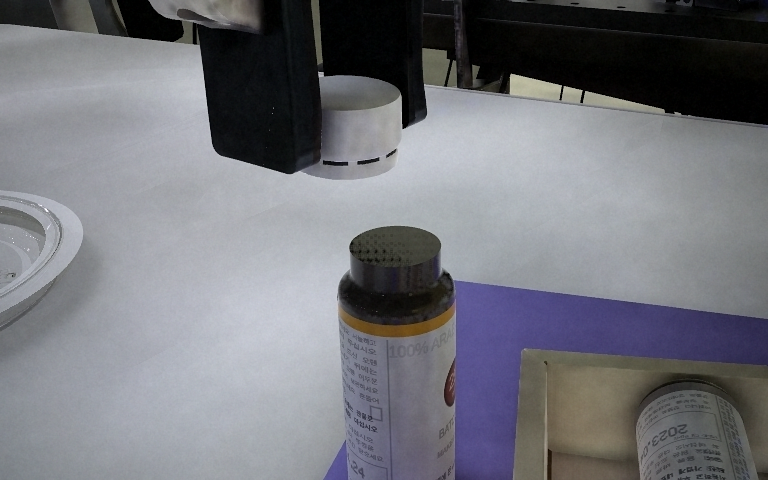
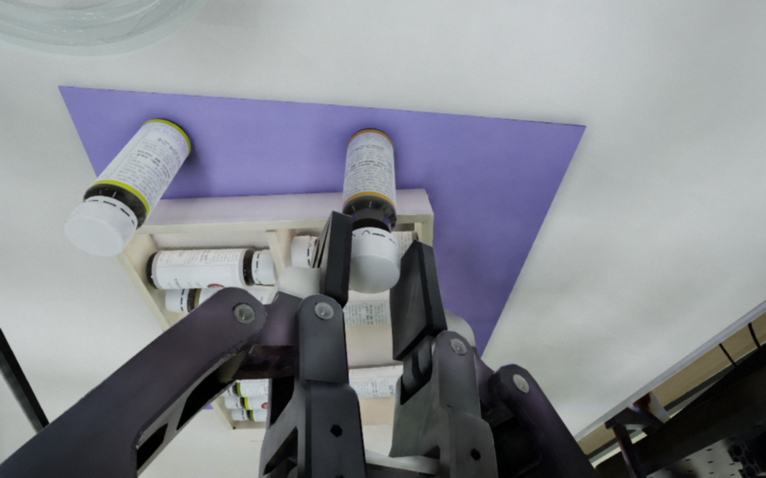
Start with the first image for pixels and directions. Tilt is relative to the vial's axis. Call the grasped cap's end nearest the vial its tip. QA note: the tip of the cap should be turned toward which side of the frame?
Right

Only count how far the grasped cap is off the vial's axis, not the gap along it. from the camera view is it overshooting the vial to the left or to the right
to the left

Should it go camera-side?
Yes.
